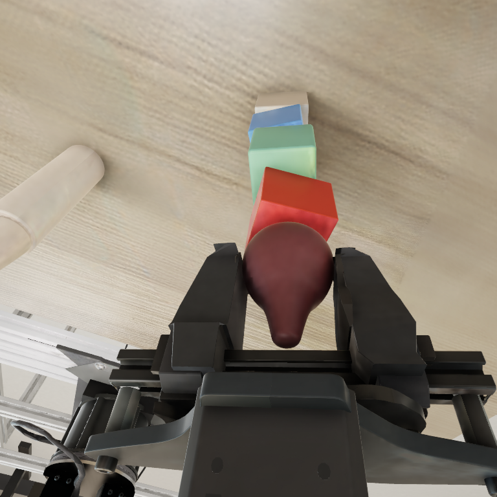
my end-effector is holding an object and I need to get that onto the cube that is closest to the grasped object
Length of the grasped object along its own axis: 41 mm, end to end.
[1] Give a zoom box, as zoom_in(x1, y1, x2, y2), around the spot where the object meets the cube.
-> zoom_in(170, 120, 400, 350)
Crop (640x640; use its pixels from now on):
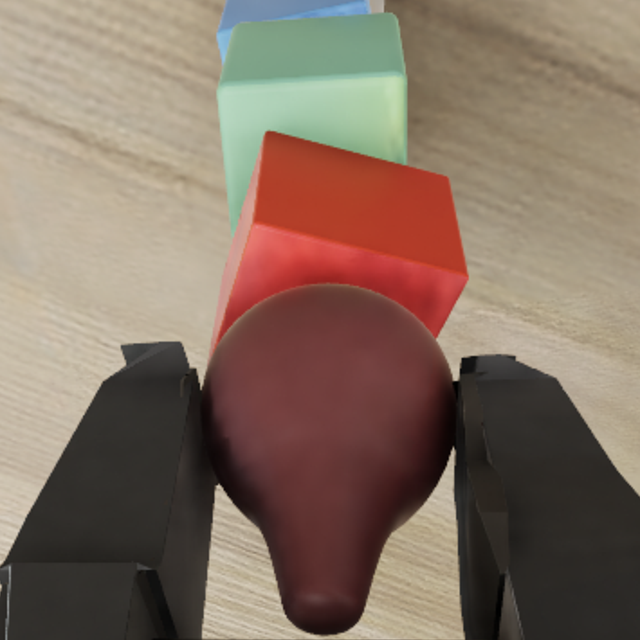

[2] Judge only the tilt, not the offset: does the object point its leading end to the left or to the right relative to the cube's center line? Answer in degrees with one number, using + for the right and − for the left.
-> 0

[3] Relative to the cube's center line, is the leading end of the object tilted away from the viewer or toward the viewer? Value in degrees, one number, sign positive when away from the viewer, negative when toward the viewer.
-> -3

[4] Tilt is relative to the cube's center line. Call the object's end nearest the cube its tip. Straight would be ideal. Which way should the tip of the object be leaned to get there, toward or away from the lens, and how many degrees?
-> Away from the lens, 3°

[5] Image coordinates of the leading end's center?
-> (327, 365)

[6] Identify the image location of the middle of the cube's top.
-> (328, 335)

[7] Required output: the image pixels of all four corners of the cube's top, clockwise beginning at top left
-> (252, 219), (471, 277), (394, 436), (200, 387)

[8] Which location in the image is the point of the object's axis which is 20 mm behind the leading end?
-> (325, 475)

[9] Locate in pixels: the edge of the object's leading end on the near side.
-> (328, 277)

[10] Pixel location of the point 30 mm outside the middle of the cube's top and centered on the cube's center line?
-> (326, 486)

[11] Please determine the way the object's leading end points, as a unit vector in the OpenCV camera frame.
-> [0.10, -0.65, 0.76]

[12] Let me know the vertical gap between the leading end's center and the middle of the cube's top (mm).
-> 7 mm

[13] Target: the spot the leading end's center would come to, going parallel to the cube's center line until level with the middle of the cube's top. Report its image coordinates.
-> (328, 336)

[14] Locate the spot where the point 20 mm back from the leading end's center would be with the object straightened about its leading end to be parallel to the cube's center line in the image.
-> (326, 468)

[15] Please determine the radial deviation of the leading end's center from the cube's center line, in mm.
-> 0 mm
